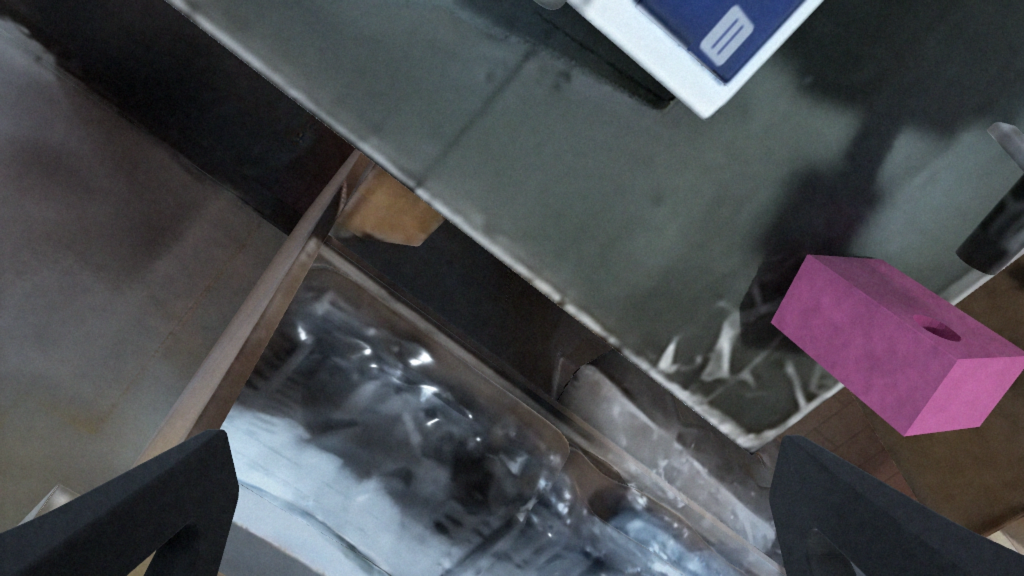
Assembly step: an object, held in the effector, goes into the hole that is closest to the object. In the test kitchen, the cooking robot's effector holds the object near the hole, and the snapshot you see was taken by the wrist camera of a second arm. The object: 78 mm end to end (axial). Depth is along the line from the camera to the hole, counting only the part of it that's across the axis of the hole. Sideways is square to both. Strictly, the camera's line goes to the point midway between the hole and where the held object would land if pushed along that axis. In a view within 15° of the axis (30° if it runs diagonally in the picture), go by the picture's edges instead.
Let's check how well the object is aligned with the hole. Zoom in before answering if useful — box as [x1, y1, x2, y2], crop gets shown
[794, 170, 1024, 400]
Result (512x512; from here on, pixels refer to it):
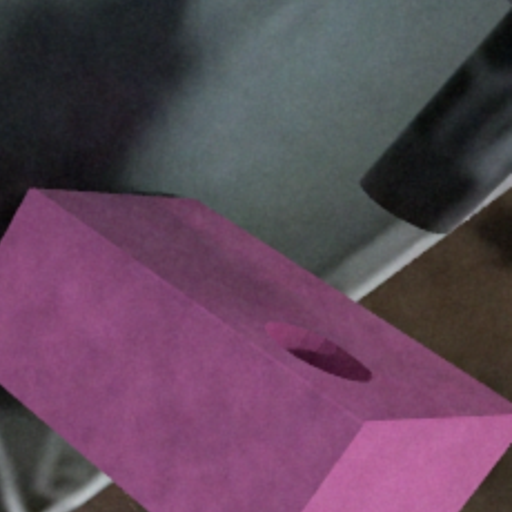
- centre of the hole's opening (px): [318, 351]
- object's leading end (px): [404, 205]
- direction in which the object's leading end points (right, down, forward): [-0.31, 0.74, 0.60]
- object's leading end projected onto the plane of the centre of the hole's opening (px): [308, 348]
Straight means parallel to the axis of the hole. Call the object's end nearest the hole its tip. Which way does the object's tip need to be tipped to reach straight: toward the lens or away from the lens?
Toward the lens, by 6.2°.
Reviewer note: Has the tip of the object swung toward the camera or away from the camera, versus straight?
The tip has swung 6.2° away from the camera.
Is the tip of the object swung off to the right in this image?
No.
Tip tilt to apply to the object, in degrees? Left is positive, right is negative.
-8.3°
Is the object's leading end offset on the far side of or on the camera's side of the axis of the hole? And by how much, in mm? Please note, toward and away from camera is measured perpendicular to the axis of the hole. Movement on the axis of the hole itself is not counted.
camera's side, 1 mm
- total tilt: 10.4°
